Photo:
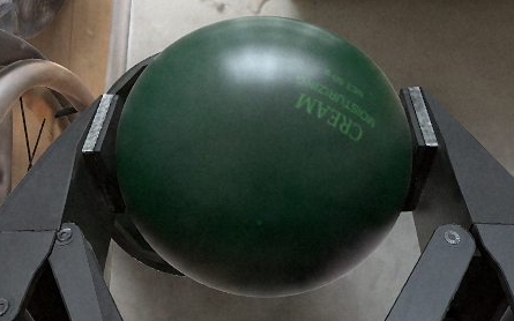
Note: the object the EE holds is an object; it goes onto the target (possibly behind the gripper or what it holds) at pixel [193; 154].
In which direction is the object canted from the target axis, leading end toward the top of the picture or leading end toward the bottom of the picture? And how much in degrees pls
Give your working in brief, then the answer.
Leading end at x=260, y=155
20 mm back along its center line: x=259, y=197
If it were straight, that would be at x=261, y=151
The difference has a component of 46.1 px toward the bottom of the picture
At about 4.5 px/mm, that's 46.1 / 4.5 = 10.2 mm
Its tail end leans asin(10.2 / 20) = 31° that way, so its leading end points toward the top of the picture
So: up, 31 deg
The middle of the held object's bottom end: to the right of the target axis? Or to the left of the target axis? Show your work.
Leading end at x=260, y=155, target at x=193, y=154
Gap along the axis ≈ 25.8 mm
Pushed straight on, it lands at x=260, y=159
Its miss has a component of 66.3 px to the right
Scale that way ≈ 3.18 px/mm
Offset = 66.3 / 3.18 = 20.8 mm
So: right
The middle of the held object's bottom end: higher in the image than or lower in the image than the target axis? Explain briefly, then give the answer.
Leading end at x=260, y=155, target at x=193, y=154
Gap along the axis ≈ 25.8 mm
Pushed straight on, it lands at x=260, y=159
Its miss has a component of 5.0 px toward the bottom of the picture
Scale that way ≈ 3.22 px/mm
Offset = 5.0 / 3.22 = 1.6 mm
So: lower
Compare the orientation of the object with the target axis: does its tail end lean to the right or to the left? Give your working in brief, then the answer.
Leading end at x=260, y=155
20 mm back along its center line: x=259, y=197
If it were straight, that would be at x=261, y=151
The difference has a component of 2.7 px to the left
At about 4.43 px/mm, that's 2.7 / 4.43 = 0.6 mm
Its tail end leans asin(0.6 / 20) = 2° that way, so its leading end points to the right
So: left
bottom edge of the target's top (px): x=192, y=271
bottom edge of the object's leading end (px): x=264, y=273
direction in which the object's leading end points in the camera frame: [0.08, -0.33, 0.94]
